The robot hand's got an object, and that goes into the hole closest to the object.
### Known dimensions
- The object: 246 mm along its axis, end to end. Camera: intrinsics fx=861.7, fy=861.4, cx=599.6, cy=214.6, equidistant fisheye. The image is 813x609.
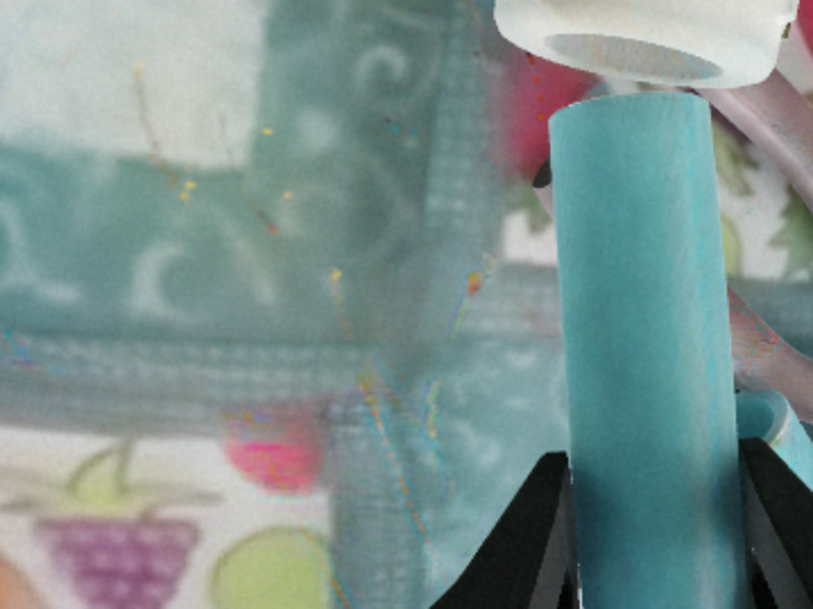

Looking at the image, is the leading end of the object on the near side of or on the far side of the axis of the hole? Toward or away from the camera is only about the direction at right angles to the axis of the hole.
far side
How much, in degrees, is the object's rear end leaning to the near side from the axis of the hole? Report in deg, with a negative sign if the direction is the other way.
7
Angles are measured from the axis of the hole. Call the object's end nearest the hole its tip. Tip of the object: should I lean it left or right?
Right.
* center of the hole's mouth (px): (632, 58)
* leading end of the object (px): (628, 107)
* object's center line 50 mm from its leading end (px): (656, 495)
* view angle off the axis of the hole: 79 degrees
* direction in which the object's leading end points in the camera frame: [-0.07, -0.99, 0.13]
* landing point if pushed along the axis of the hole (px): (635, 68)
